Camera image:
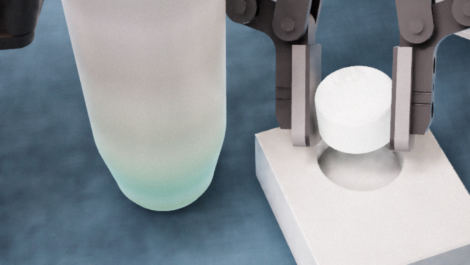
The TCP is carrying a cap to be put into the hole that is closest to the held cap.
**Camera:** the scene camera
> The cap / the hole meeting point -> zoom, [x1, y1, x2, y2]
[270, 50, 470, 250]
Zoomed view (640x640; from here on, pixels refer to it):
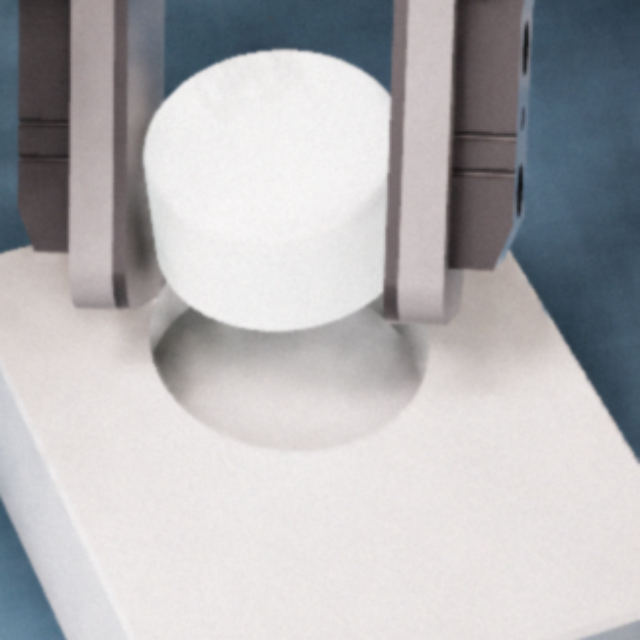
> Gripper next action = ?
Tilt the cap's back end 8.5 degrees right and 2.1 degrees toward the camera, pivoting on its bottom. Move the cap 1.8 mm right and 5.9 mm toward the camera. Then push it straight in.
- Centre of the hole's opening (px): (289, 338)
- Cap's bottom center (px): (284, 234)
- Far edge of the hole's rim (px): (299, 230)
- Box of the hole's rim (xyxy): [149, 230, 429, 450]
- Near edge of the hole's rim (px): (278, 450)
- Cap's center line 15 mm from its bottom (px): (273, 146)
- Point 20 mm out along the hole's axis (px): (300, 231)
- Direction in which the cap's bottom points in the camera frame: [0.17, 0.67, 0.73]
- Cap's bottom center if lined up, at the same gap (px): (295, 274)
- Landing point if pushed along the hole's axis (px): (278, 298)
